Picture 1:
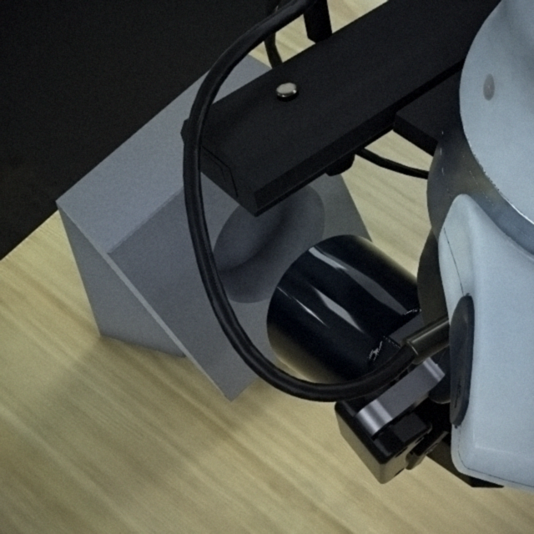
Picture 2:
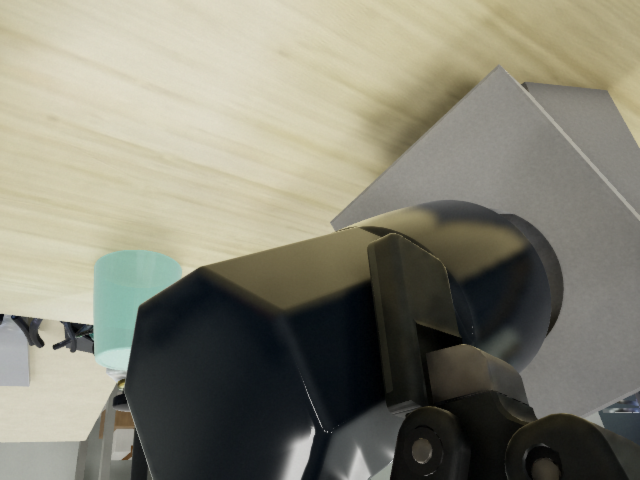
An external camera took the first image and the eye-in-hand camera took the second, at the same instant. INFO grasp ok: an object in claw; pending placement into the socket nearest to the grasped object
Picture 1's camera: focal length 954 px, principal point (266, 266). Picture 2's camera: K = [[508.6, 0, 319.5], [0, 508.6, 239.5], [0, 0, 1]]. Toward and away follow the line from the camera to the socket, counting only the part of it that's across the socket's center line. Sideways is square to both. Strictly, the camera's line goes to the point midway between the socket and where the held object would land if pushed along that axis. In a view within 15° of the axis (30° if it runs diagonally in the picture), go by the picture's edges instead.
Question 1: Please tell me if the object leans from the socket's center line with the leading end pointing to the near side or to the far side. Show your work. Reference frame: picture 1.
If it were straight, the object would be seen about 54° from end-on
It's seen about 47° from end-on
Its tail end leans 54 - 47 = 7° to the near side, so its leading end points to the far side
Answer: Far side
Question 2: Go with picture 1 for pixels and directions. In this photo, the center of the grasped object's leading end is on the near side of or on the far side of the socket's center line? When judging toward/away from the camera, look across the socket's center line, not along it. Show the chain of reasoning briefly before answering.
Picture 1: leading end at (327, 302), socket at (270, 243)
Picture 2: leading end at (448, 295), socket at (480, 284)
Let g be the gap along the axis, d the offset away from picture 1's camera, and s the offset downward in picture 1
s ≈ 5.2 mm
In picture 1 it looks 42.5 mm out along the axis: 0.75 g + 0.66 d = 42.5
In picture 2 it looks 3.2 mm across the axis (down is positive): -0.75 d - 0.66 s = 3.2
Solving: g = 64.4 mm, d = -8.8 mm
Answer: Near side
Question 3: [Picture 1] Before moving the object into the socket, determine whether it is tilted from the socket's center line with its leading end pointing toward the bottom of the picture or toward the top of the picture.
Down
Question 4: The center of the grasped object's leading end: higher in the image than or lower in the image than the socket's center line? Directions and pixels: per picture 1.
Lower
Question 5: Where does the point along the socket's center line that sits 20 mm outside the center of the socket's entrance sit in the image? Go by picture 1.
(291, 260)
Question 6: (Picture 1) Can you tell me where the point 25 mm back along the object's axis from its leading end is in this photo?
(357, 324)
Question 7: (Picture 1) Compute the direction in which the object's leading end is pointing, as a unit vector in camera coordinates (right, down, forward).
[-0.55, -0.40, 0.73]
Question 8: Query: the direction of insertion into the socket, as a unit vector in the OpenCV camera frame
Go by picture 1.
[-0.58, -0.49, 0.65]
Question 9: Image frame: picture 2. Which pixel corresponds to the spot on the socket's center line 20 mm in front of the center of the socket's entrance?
(465, 286)
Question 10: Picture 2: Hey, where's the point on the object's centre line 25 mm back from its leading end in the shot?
(424, 307)
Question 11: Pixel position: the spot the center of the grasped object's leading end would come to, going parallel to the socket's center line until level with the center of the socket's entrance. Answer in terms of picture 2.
(500, 289)
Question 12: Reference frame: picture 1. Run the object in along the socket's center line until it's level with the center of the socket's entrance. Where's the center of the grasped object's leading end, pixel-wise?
(256, 243)
